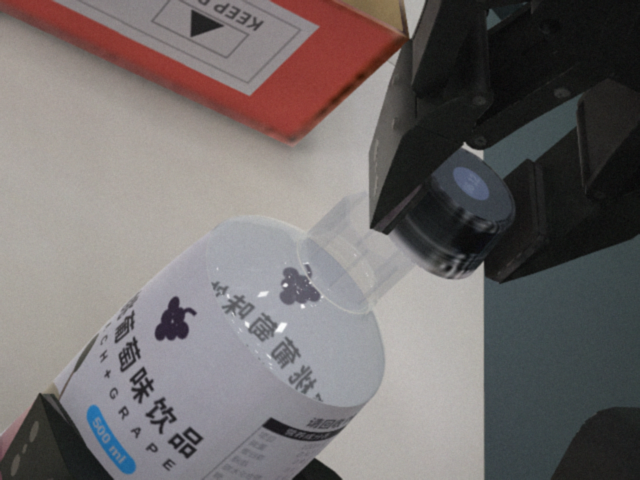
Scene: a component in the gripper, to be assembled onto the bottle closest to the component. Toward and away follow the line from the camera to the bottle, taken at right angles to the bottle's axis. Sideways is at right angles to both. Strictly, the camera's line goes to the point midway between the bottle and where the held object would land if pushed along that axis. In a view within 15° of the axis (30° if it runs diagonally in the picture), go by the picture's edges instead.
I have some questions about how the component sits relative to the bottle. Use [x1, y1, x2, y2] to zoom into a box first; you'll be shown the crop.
[330, 150, 530, 350]
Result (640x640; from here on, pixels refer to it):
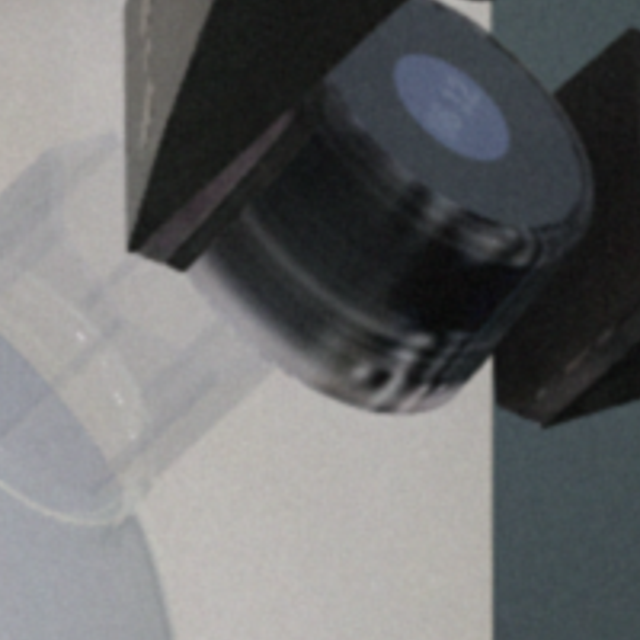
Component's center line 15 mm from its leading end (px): (416, 150)
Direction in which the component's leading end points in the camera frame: [-0.55, 0.64, 0.53]
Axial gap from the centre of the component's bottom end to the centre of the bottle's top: 9.5 mm
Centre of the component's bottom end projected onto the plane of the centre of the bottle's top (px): (237, 336)
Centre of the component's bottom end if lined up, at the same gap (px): (239, 187)
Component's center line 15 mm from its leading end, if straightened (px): (429, 161)
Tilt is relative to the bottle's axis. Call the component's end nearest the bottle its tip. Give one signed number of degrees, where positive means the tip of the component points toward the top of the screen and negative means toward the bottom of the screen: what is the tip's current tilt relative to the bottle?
-5.2
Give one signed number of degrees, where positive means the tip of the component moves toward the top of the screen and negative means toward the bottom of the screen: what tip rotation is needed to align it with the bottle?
5.2
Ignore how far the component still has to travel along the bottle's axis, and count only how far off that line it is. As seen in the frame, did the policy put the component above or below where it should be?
Below
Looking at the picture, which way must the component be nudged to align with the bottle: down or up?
Up
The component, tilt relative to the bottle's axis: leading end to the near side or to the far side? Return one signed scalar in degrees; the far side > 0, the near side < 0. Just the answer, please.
1.3
